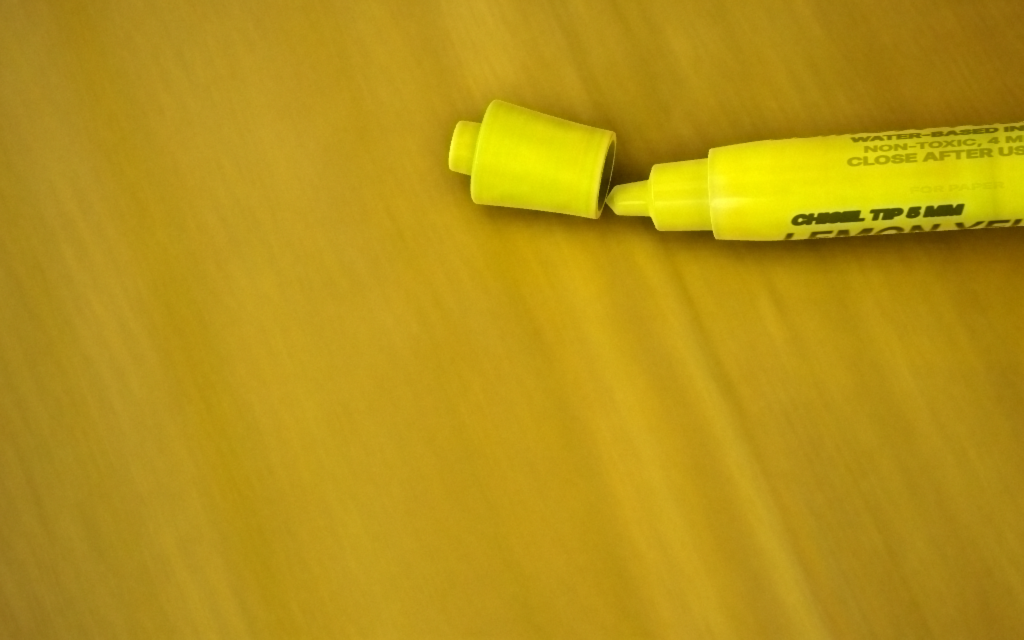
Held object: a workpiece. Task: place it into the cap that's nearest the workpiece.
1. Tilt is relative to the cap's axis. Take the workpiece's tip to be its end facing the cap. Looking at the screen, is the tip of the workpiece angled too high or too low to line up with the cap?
Too low

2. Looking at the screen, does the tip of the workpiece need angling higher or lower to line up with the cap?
Higher

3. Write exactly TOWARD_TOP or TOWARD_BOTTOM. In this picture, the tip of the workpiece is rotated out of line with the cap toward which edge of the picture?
TOWARD_BOTTOM

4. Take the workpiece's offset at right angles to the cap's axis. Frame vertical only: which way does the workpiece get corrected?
Toward the top

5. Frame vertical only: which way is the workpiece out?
Toward the bottom
